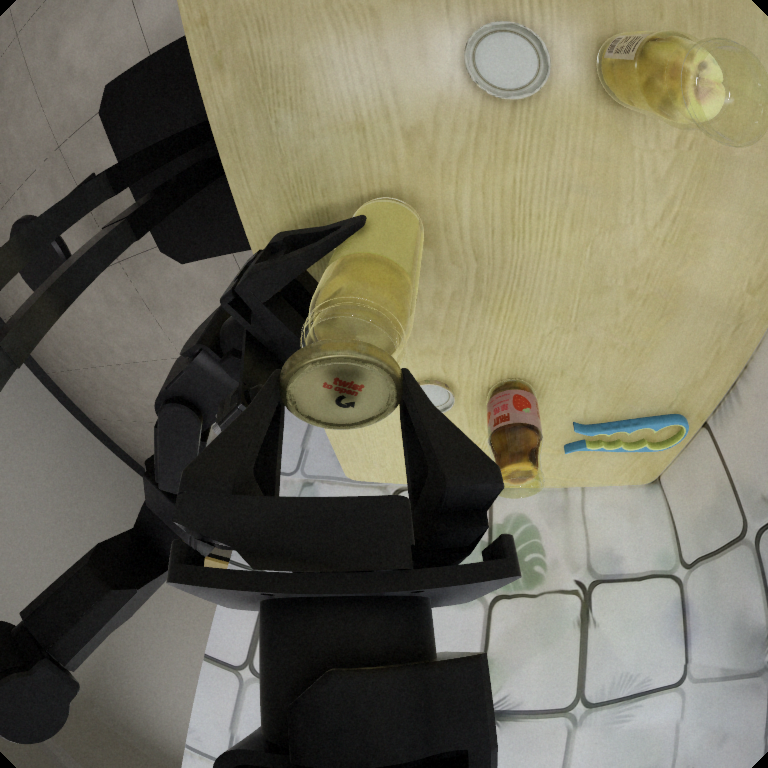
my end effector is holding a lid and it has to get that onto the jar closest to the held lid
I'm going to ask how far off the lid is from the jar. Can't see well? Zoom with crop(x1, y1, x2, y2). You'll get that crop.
crop(230, 240, 460, 470)
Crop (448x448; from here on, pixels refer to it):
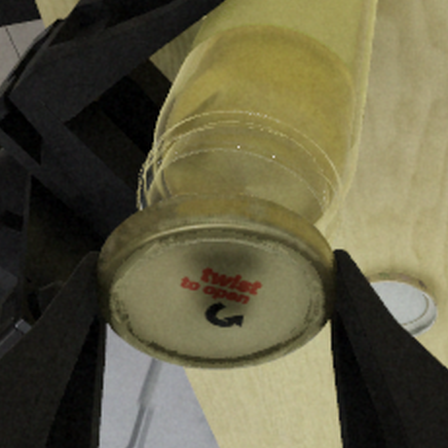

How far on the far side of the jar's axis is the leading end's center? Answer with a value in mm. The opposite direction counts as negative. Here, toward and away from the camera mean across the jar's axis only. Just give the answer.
2.5
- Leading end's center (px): (217, 278)
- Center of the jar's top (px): (234, 223)
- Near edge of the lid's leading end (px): (240, 191)
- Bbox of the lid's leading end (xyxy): [97, 190, 336, 347]
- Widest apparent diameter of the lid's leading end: 239 px
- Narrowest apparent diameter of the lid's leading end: 157 px
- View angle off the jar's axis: 46.7°
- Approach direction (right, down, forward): [0.14, -0.75, 0.64]
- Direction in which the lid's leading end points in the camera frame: [-0.07, -0.76, 0.64]

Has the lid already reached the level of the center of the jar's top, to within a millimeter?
No
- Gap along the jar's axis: 16.3 mm
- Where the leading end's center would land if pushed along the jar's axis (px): (230, 229)
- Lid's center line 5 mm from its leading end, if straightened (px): (212, 295)
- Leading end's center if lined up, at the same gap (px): (220, 272)
